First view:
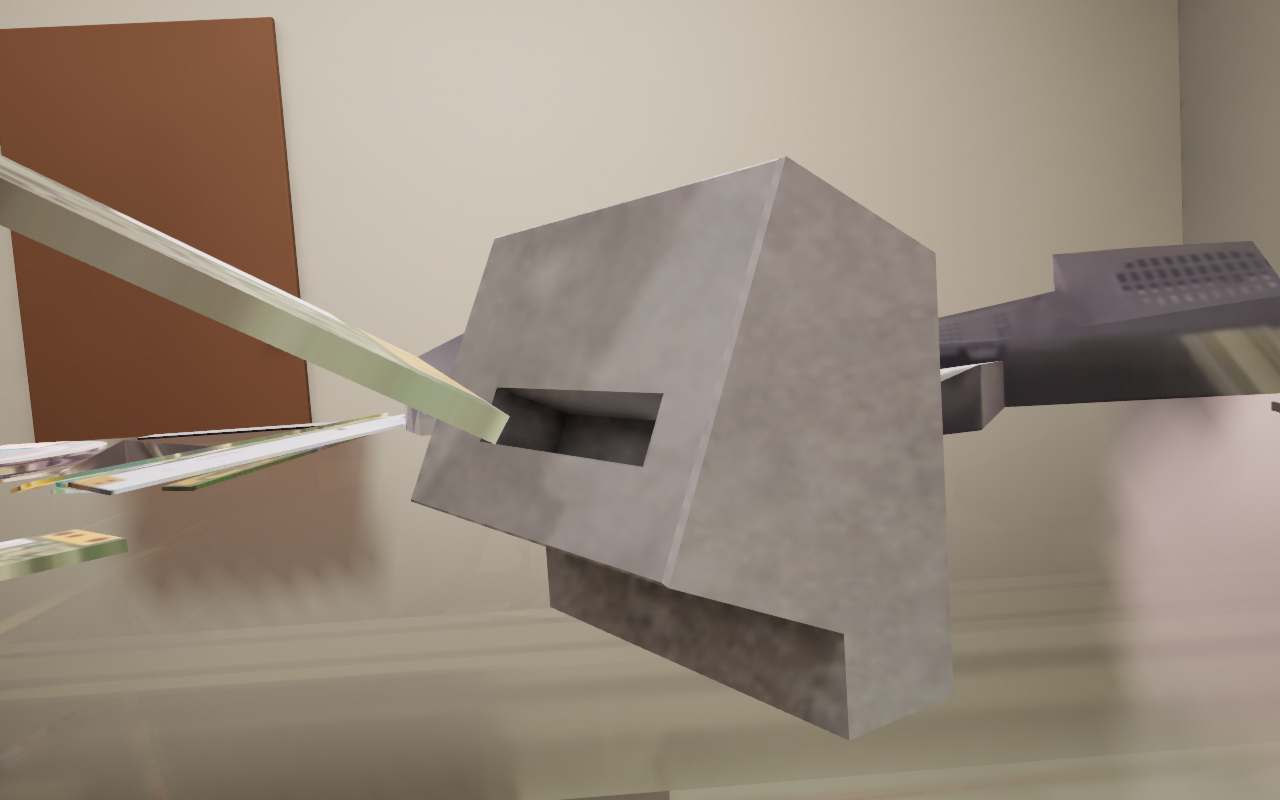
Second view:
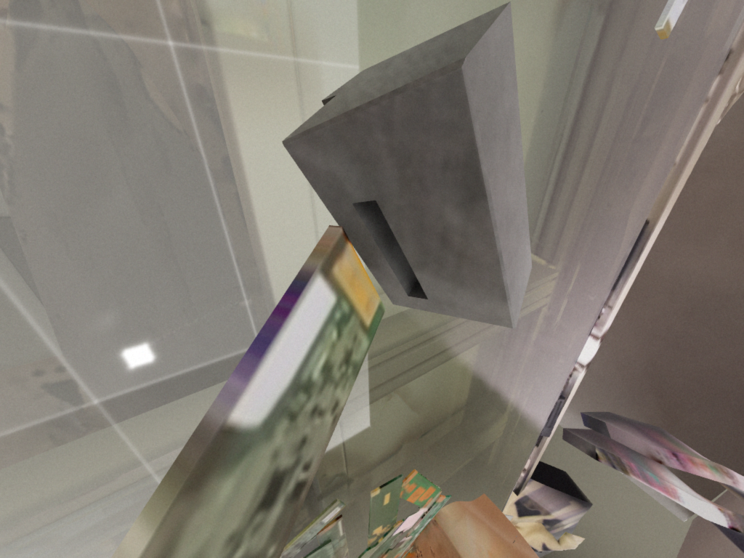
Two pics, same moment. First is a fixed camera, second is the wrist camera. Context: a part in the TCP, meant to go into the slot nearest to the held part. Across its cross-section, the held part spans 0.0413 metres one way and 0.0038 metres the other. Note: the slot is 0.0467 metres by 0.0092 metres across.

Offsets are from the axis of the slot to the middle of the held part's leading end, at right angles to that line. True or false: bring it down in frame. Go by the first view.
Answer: False
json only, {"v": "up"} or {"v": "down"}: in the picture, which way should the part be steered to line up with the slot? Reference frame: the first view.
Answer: {"v": "up"}
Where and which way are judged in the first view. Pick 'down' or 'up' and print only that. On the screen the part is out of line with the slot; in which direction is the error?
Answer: down
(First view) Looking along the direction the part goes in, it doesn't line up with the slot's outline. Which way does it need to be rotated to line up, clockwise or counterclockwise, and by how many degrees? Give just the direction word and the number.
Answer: counterclockwise 12
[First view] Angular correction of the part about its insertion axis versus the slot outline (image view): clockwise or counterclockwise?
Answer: counterclockwise
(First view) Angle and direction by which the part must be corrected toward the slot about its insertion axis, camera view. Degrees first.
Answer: 12° counterclockwise
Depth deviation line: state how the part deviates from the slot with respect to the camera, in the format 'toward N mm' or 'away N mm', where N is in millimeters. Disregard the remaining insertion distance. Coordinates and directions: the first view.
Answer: away 7.5 mm
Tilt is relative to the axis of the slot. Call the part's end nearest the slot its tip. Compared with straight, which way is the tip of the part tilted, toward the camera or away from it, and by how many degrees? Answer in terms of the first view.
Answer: Away from the camera, 2°
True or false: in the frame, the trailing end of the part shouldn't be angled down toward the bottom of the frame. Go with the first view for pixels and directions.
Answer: False
